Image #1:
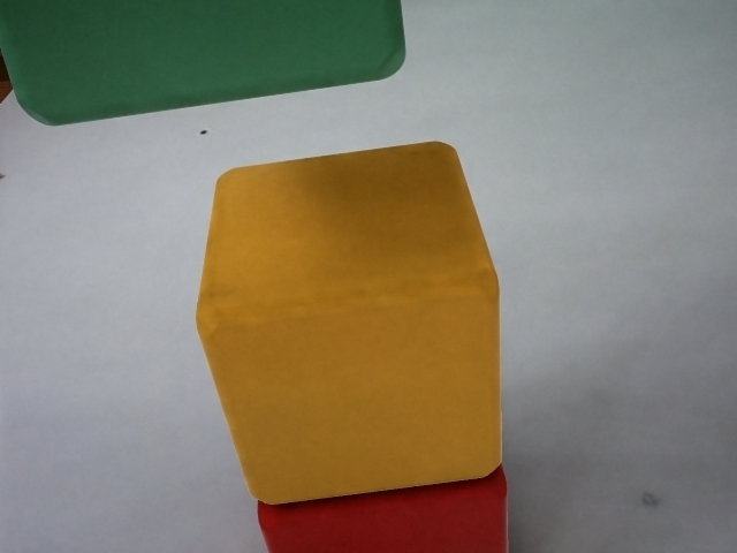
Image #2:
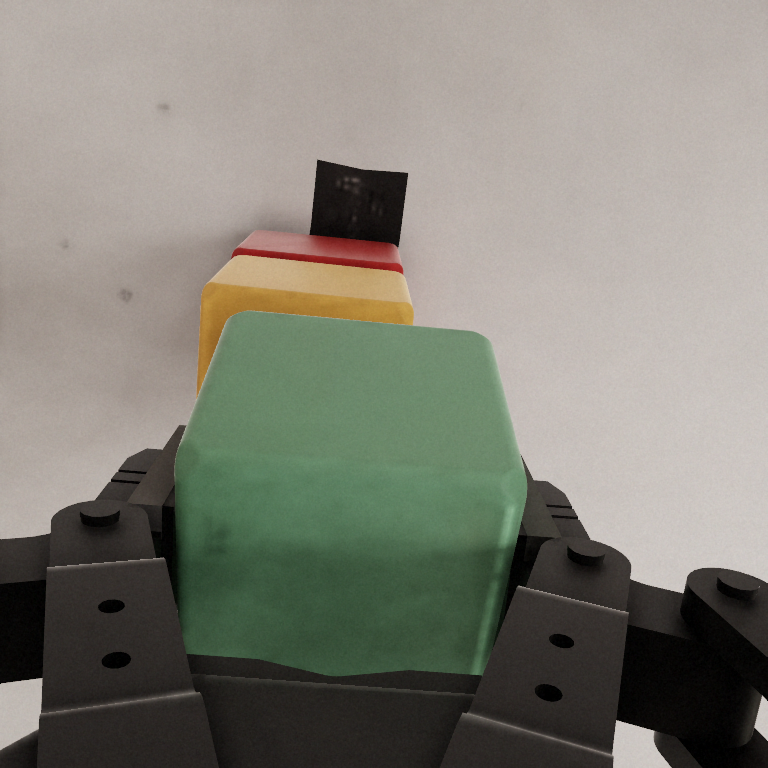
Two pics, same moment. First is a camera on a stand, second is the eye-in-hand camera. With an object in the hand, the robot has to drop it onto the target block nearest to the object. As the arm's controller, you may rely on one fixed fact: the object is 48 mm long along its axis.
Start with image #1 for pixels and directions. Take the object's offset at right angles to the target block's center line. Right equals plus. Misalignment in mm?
-12.1 mm

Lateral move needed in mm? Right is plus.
12.1 mm

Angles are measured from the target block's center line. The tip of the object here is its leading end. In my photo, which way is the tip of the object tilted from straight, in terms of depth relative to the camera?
Toward the camera

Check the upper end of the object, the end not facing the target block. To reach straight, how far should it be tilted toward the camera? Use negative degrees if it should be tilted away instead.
12°

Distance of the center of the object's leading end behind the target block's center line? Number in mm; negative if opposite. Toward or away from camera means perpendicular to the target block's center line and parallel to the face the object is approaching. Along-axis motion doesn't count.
-3.5

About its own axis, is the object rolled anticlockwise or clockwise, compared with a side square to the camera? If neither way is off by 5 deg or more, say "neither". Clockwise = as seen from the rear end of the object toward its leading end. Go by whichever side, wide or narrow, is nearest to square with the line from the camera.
clockwise

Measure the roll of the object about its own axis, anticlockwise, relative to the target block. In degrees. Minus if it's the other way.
1

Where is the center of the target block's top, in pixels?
(339, 214)

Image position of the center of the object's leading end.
(234, 70)

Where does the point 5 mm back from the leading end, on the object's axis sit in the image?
(227, 35)

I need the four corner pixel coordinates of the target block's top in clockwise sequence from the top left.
(216, 165), (452, 134), (499, 278), (191, 318)

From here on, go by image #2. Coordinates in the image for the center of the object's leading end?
(350, 428)

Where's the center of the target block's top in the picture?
(299, 397)

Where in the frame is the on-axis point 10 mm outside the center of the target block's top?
(296, 411)

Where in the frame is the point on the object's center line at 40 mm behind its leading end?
(342, 568)

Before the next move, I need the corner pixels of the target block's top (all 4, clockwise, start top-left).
(201, 285), (414, 307), (390, 501), (191, 482)

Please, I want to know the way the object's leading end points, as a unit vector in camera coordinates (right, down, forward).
[0.00, -0.49, 0.87]

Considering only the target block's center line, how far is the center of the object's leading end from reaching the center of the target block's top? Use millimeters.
30.4 mm

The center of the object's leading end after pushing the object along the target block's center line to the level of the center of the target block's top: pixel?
(353, 383)

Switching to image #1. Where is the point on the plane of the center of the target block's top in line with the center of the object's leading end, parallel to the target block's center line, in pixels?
(271, 238)

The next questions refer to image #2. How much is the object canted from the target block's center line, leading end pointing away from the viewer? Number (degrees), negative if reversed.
-12
